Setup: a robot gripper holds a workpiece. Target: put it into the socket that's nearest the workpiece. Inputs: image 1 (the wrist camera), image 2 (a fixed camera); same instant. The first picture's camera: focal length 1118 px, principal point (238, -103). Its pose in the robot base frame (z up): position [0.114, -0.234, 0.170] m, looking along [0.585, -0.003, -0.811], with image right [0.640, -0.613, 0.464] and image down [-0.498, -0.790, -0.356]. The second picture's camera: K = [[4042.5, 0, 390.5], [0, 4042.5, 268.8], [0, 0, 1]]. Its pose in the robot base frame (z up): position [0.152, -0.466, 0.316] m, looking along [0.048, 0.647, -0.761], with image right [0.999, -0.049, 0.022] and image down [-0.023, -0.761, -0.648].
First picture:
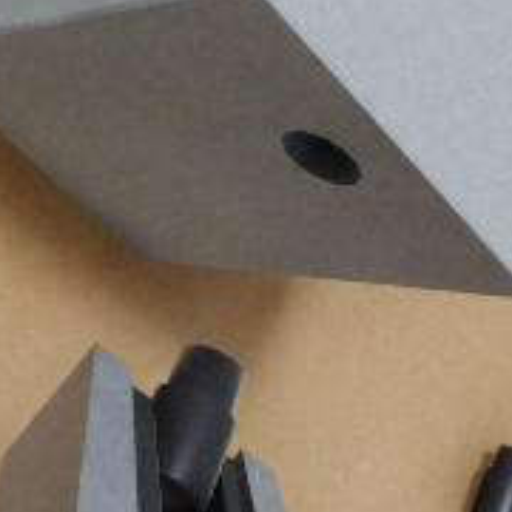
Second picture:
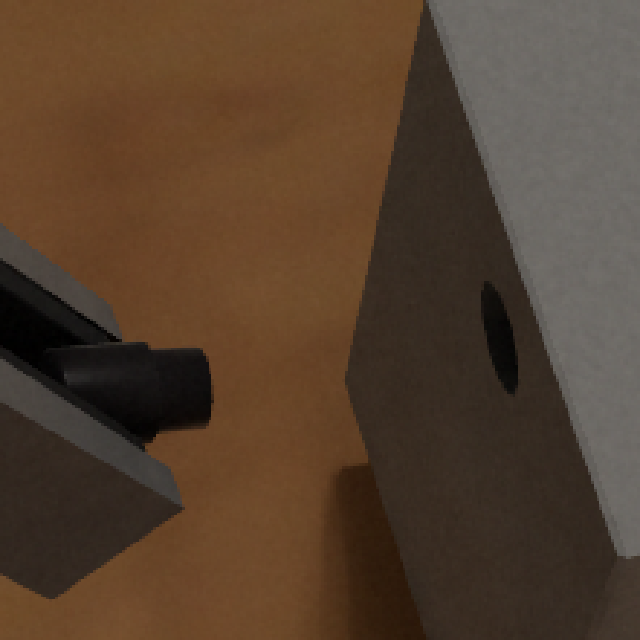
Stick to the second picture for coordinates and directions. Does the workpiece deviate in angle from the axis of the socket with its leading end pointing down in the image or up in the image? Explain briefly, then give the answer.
Leading end at (199, 387)
10 mm back along its center line: (77, 397)
If it were straight, that would be at (75, 416)
The difference has a component of 17.3 px up in the image
At about 12.86 px/mm, that's 17.3 / 12.86 = 1.3 mm
Its rear end leans asin(1.3 / 10) = 7° that way, so its leading end points down in the image
Answer: down
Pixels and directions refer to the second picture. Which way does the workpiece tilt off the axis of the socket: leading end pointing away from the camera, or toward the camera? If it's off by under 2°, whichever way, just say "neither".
away
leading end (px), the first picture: (213, 366)
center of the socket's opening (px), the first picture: (320, 158)
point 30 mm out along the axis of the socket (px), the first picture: (184, 423)
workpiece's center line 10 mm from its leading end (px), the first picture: (170, 468)
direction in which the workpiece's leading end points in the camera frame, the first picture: [0.35, -0.59, 0.73]
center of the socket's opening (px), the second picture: (499, 338)
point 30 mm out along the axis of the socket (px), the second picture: (137, 422)
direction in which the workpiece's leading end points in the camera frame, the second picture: [0.93, -0.07, 0.37]
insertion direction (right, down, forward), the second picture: [0.95, -0.22, 0.21]
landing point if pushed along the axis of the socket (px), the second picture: (497, 318)
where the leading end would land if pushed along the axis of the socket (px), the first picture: (323, 151)
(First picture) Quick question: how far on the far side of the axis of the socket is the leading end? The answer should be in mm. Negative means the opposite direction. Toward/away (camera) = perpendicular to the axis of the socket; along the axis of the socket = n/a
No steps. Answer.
-1.8
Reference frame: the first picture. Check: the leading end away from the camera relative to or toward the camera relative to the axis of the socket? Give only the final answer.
toward
